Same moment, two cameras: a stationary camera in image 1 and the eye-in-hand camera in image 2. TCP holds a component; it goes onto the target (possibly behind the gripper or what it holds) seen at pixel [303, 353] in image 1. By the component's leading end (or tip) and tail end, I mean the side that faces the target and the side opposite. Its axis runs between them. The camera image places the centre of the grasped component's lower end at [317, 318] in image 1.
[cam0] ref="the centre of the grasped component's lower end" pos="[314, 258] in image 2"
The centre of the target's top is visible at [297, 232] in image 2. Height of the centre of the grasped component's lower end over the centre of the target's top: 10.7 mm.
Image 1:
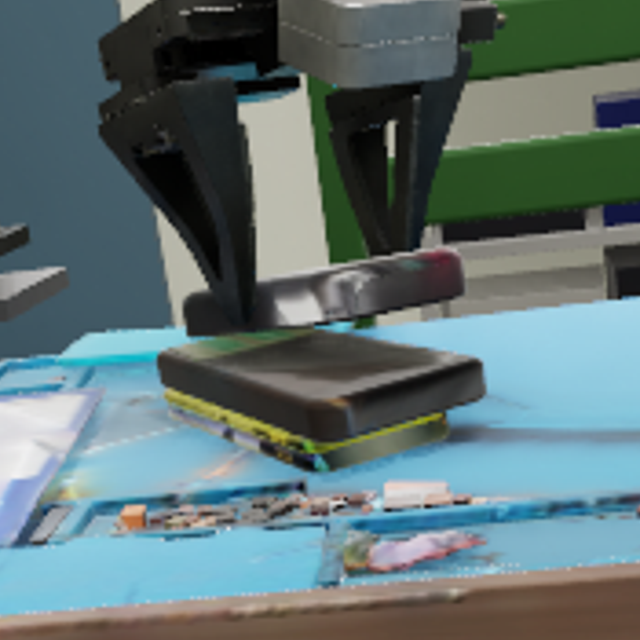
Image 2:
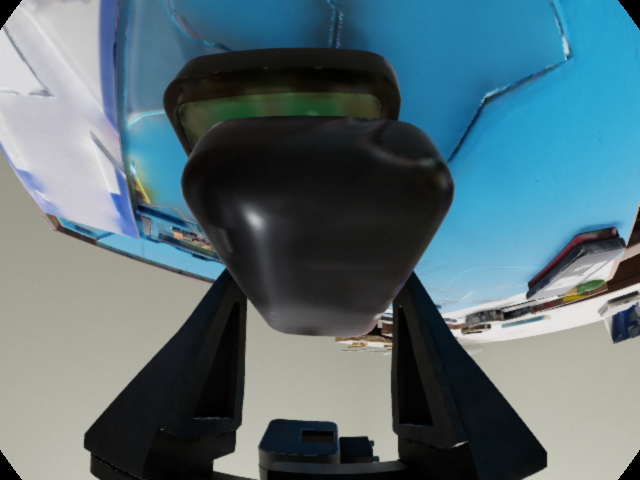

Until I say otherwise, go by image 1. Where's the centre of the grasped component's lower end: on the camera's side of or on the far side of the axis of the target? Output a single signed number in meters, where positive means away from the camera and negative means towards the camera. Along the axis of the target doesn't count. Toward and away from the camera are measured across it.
0.0035
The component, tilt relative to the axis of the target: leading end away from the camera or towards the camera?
towards
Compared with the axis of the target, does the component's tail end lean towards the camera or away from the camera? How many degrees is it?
8° away
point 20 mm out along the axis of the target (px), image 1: [295, 296]
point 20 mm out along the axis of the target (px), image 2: [292, 280]
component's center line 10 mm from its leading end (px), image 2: [313, 281]
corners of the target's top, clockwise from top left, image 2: [150, 98], [421, 87], [356, 284], [259, 279]
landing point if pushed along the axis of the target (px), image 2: [316, 233]
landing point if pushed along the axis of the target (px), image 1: [321, 348]
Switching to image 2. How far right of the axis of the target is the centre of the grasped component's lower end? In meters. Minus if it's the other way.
0.0074
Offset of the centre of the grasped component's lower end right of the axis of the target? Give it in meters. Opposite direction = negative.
0.0074
